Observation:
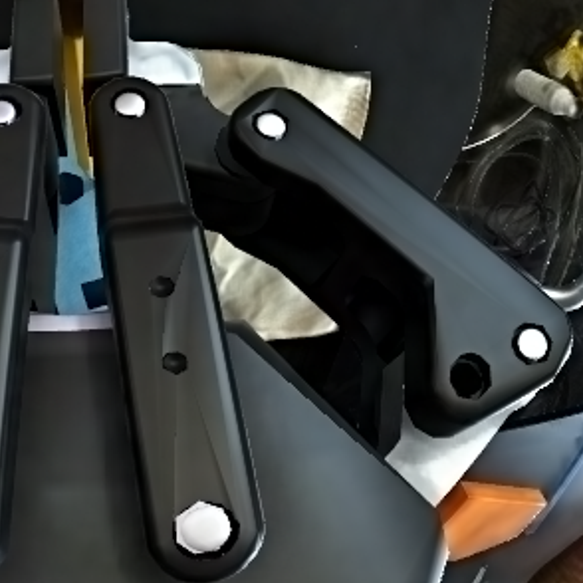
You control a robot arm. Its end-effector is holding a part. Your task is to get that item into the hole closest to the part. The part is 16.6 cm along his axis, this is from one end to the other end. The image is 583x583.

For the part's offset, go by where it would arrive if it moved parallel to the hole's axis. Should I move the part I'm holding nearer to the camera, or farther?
I should move it nearer.
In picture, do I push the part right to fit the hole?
No
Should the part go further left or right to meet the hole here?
left
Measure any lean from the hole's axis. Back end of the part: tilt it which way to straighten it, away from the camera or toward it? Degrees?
Away from the camera, 6°
